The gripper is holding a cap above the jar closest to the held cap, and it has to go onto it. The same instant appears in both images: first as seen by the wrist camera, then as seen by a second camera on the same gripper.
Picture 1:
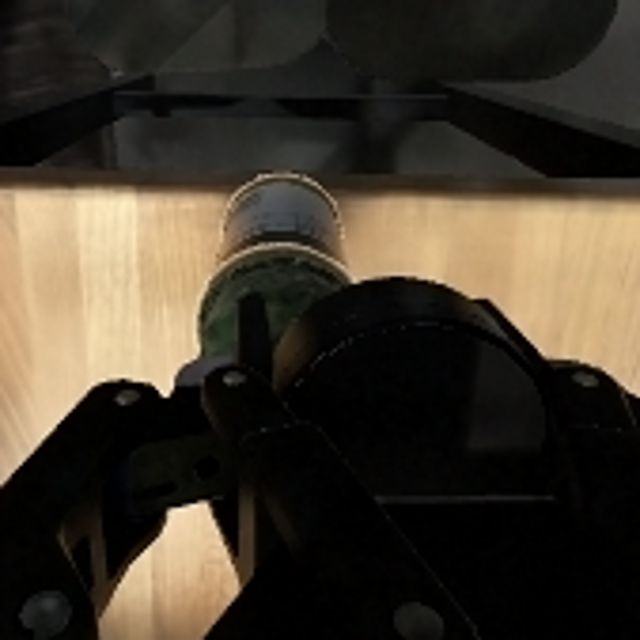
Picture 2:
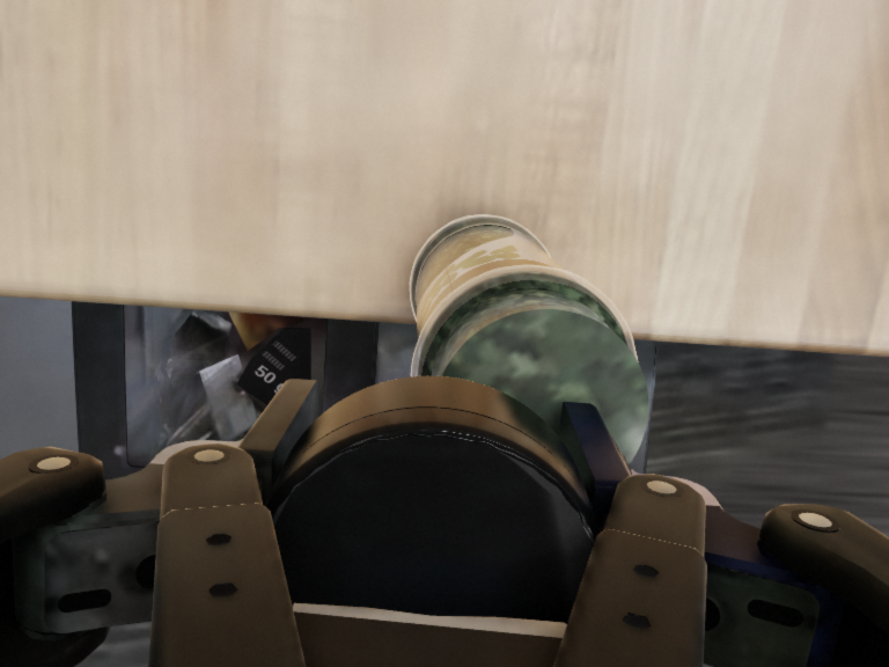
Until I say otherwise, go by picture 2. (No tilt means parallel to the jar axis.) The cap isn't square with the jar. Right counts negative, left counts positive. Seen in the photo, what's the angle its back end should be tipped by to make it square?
-3°
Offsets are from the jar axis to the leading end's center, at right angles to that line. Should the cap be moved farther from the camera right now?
No
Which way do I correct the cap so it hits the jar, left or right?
right
